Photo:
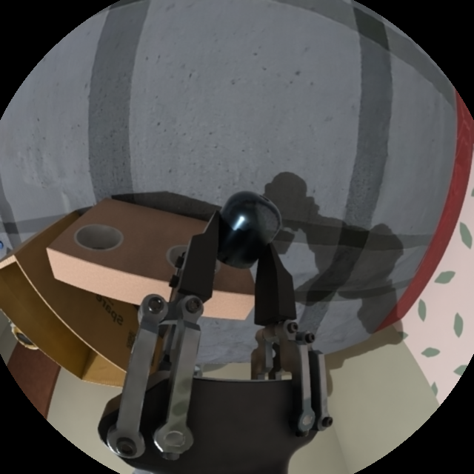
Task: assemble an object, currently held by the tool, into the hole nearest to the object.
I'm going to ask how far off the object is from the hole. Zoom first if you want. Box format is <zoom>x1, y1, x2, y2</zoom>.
<zoom>110, 160, 310, 360</zoom>
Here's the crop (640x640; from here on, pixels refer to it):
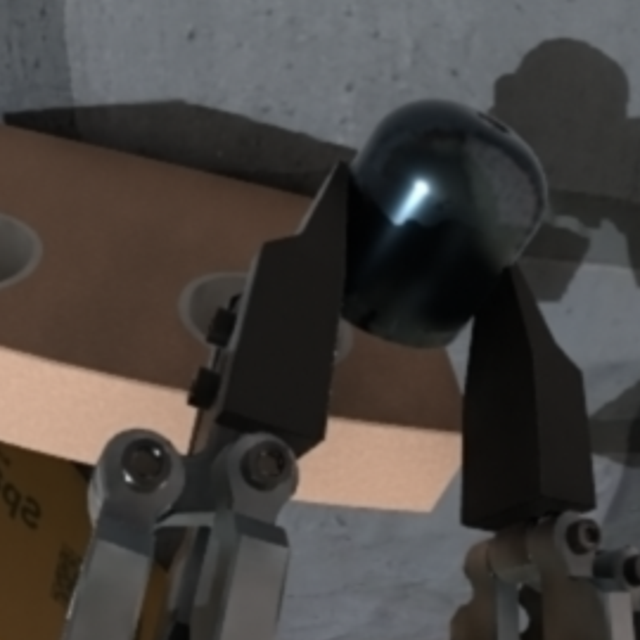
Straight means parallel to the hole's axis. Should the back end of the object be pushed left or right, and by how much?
Left, 10°
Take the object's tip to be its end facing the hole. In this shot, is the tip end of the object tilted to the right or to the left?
It's tilted to the left.
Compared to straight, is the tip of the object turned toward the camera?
No
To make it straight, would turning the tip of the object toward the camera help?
Yes
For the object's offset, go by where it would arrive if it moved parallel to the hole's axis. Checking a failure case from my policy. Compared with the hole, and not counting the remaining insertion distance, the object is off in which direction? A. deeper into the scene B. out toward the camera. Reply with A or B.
B
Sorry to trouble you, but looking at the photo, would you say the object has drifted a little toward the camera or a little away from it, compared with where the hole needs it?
toward
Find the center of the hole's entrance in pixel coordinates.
(267, 317)
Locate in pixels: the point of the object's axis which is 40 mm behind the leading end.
(488, 130)
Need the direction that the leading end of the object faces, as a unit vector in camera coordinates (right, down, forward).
[-0.50, 0.76, 0.43]
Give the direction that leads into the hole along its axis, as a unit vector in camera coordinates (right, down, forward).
[-0.34, 0.84, 0.42]
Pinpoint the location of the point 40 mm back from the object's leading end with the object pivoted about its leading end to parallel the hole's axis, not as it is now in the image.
(454, 112)
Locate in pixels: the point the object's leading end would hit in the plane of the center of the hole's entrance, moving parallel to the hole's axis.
(351, 368)
